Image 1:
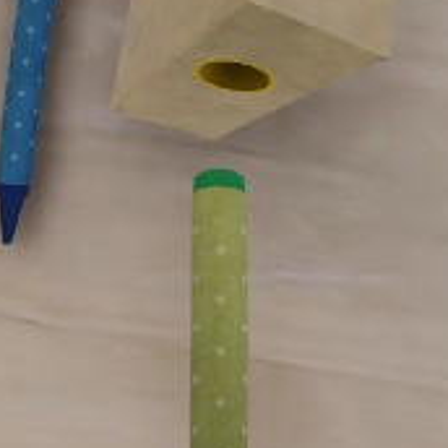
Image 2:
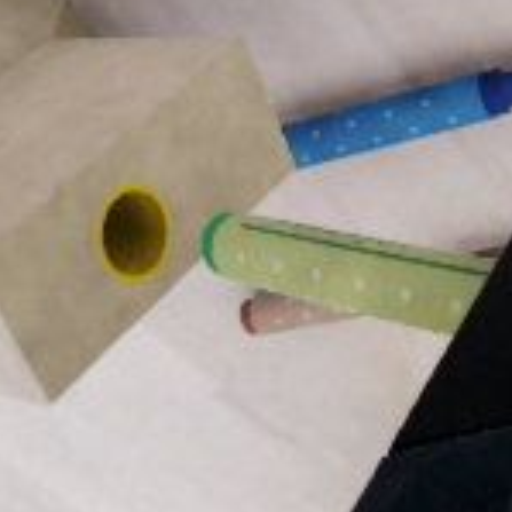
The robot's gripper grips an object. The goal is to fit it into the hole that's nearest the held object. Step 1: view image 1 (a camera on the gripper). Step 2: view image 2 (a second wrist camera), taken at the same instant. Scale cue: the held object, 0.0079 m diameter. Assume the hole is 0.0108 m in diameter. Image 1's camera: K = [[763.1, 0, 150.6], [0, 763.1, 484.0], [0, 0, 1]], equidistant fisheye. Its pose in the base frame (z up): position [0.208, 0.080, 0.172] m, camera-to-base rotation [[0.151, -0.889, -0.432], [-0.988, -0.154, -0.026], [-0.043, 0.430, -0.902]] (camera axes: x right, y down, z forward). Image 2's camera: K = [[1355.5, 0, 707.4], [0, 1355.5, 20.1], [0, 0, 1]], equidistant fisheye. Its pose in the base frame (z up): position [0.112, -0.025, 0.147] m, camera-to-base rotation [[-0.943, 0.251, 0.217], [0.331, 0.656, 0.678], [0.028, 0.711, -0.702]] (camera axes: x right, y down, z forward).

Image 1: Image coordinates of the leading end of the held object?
(219, 178)
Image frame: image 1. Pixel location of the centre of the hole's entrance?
(234, 76)
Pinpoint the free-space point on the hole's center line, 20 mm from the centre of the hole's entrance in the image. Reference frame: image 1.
(215, 200)
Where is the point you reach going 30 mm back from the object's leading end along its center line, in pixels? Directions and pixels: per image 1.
(219, 381)
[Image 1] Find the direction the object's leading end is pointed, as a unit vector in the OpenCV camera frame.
[0.02, -1.00, 0.02]
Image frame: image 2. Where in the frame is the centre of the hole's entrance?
(135, 233)
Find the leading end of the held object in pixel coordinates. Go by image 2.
(226, 243)
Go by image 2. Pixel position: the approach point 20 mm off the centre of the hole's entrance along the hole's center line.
(247, 247)
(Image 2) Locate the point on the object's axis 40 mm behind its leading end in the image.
(458, 295)
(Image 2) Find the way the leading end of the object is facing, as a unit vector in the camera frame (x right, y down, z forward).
[-0.80, 0.00, 0.60]
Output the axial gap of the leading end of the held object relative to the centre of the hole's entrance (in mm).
16.5 mm
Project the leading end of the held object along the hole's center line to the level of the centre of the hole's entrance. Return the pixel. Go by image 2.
(135, 232)
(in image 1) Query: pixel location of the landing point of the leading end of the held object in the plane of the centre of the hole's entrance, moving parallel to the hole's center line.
(234, 77)
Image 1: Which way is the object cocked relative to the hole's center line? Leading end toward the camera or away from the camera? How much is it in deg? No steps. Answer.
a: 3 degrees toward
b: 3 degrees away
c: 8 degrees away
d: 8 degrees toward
c
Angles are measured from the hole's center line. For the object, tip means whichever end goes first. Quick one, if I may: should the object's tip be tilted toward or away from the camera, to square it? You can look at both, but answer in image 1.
Toward
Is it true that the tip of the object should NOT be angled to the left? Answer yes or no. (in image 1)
yes
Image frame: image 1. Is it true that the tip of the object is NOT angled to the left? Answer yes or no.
no
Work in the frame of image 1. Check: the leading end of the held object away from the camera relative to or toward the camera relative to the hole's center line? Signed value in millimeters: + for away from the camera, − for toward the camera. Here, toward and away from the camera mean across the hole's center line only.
0.1
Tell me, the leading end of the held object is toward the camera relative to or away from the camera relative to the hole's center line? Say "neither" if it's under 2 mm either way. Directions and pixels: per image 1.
neither
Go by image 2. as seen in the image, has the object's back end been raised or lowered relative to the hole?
it's been lowered.
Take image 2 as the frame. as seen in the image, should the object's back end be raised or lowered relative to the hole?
it should be raised.
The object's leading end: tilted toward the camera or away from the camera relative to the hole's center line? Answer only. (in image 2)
away
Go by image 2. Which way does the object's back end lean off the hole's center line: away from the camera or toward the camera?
toward
